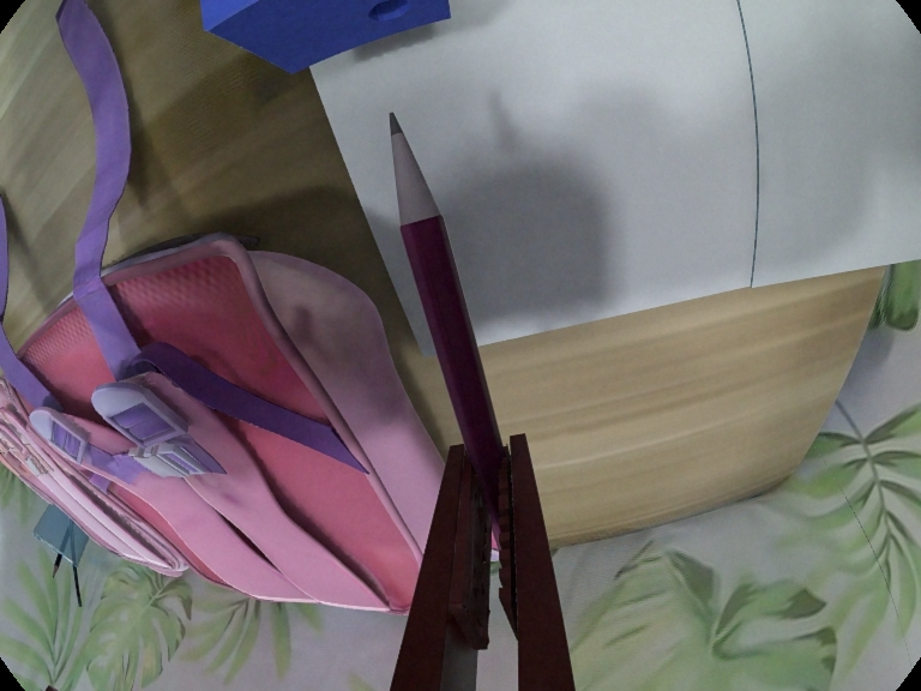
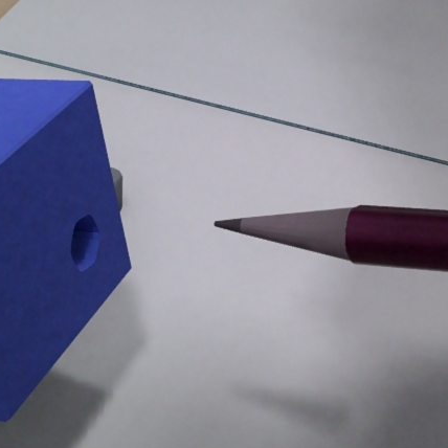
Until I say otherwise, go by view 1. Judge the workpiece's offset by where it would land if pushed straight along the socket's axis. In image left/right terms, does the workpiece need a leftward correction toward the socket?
No
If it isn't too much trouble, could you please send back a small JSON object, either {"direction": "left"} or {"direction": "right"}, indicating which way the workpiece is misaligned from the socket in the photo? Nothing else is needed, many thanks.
{"direction": "left"}
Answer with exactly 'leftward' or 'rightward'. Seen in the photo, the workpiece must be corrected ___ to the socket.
rightward
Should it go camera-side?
No.
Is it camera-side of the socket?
Yes.
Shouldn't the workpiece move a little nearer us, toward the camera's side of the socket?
No
